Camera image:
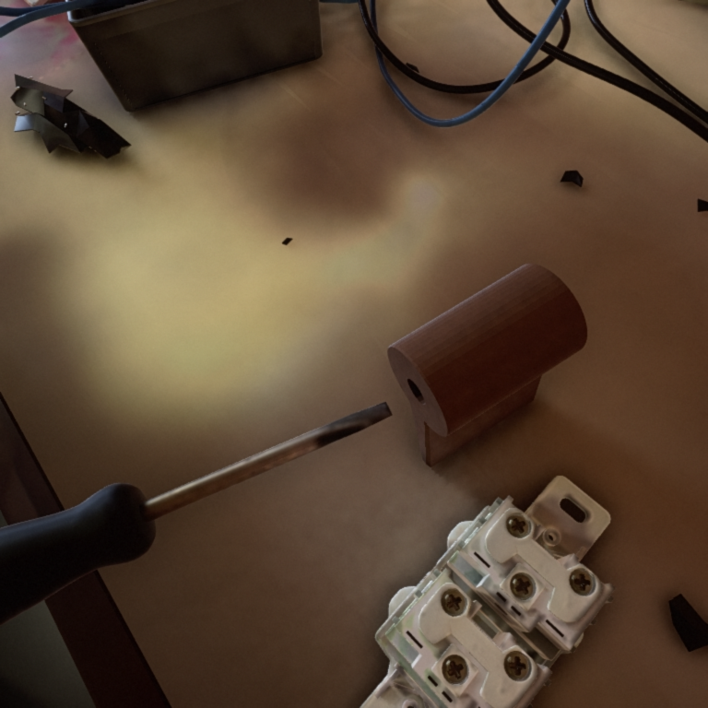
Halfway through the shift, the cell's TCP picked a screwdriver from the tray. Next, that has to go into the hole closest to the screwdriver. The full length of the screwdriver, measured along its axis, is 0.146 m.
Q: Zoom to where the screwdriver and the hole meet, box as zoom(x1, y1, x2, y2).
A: zoom(270, 310, 480, 520)
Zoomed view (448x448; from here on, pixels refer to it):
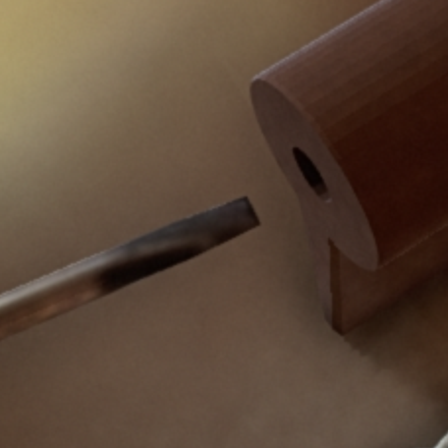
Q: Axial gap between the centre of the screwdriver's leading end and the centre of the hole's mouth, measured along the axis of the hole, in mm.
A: 8.2 mm
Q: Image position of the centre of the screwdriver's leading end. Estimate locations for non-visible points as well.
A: (253, 209)
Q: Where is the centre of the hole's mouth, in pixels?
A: (311, 174)
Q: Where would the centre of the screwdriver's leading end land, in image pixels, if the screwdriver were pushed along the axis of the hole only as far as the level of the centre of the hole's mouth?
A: (311, 173)
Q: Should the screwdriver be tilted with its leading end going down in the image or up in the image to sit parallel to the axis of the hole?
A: up
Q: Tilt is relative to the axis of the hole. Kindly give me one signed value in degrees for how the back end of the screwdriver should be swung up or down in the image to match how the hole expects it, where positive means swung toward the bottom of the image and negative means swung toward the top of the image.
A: +9°
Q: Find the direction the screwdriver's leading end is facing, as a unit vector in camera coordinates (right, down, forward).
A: [0.92, -0.37, 0.14]
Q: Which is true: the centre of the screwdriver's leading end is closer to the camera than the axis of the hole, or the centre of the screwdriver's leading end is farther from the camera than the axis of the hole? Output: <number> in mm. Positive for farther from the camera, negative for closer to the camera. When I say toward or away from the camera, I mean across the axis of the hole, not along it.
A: -0.4
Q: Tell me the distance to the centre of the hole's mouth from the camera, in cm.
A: 14.1 cm
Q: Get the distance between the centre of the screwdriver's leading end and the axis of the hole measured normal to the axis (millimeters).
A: 0.4 mm
